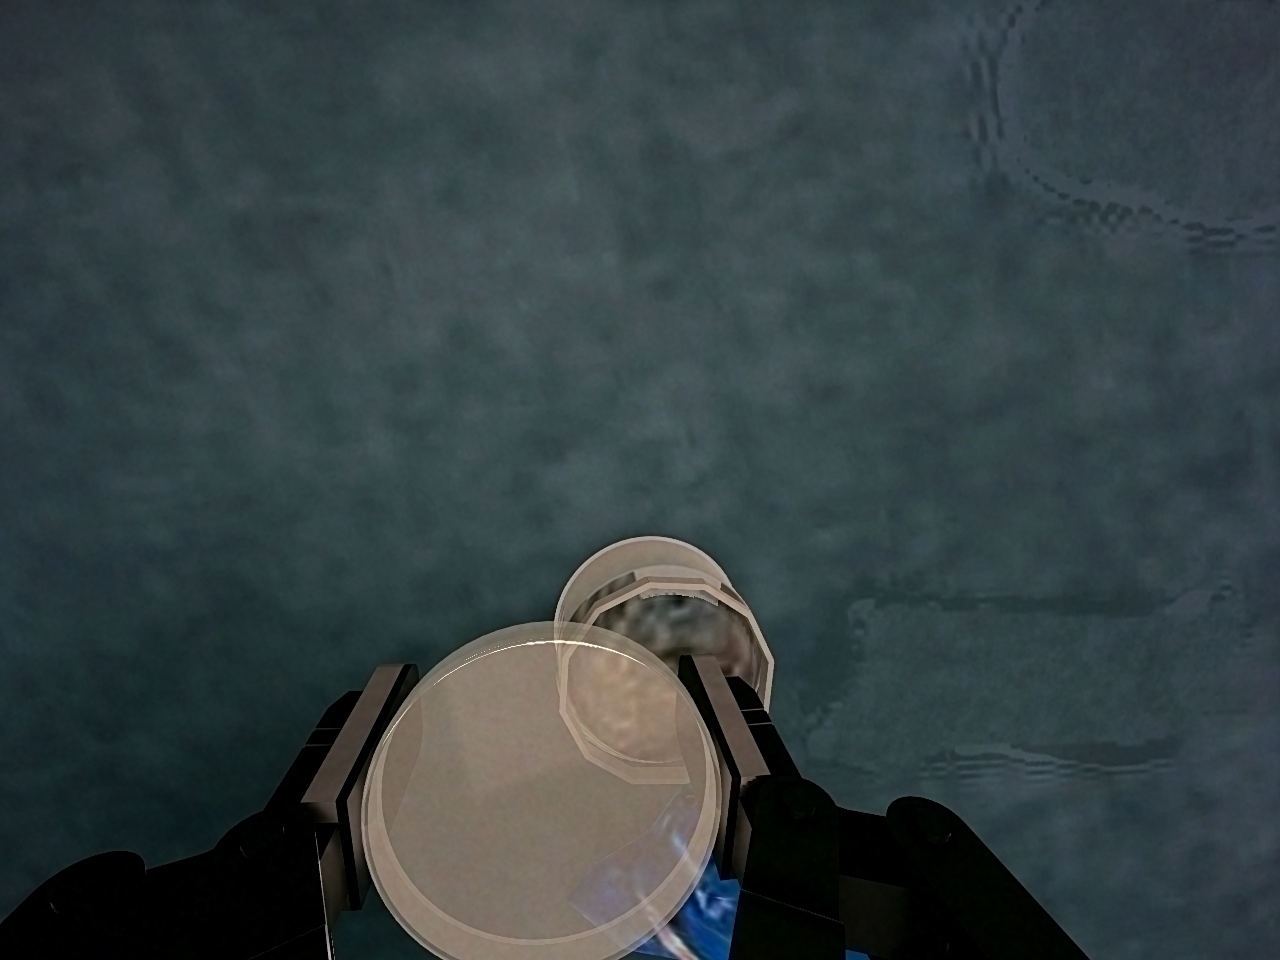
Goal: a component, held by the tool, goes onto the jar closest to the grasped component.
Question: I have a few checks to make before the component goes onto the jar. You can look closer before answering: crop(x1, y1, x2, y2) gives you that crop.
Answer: crop(190, 250, 900, 960)
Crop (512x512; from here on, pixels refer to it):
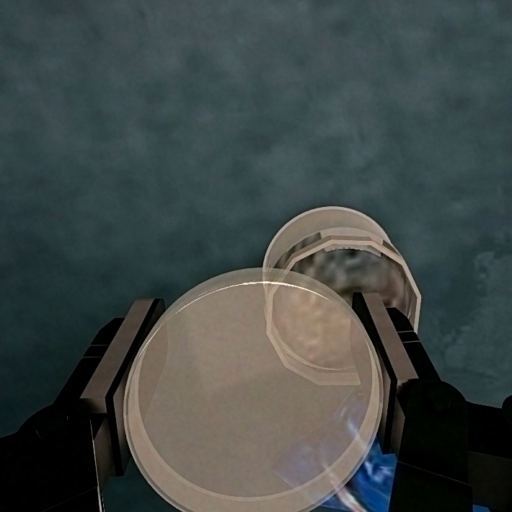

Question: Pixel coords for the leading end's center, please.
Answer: (259, 385)

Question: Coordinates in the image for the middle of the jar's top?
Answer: (345, 314)

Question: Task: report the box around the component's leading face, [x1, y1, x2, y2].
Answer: [133, 267, 375, 501]

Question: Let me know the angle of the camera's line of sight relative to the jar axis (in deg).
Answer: 30°

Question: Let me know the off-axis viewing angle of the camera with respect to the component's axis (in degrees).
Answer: 30°

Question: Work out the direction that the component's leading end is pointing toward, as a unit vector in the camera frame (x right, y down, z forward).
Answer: [-0.12, -0.05, 0.99]

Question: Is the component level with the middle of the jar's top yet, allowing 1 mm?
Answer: No

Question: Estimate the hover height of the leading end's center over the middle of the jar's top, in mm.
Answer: 33.1 mm

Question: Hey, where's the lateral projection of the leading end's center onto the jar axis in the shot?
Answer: (367, 379)

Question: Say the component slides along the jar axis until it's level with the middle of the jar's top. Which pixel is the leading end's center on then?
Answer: (262, 318)

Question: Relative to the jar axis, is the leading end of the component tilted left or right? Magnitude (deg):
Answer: Left, 1°

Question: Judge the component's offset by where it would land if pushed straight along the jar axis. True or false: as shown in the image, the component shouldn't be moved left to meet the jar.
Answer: True

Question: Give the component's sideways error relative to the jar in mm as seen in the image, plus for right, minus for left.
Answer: -26.7 mm

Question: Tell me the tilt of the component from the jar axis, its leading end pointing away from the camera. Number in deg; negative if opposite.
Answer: 6

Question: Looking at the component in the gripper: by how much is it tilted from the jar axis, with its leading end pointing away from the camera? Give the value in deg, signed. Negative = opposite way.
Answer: 6

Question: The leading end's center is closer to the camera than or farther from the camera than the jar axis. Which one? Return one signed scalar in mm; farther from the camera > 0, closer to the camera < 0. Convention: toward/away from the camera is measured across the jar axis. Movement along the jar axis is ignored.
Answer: -4.2
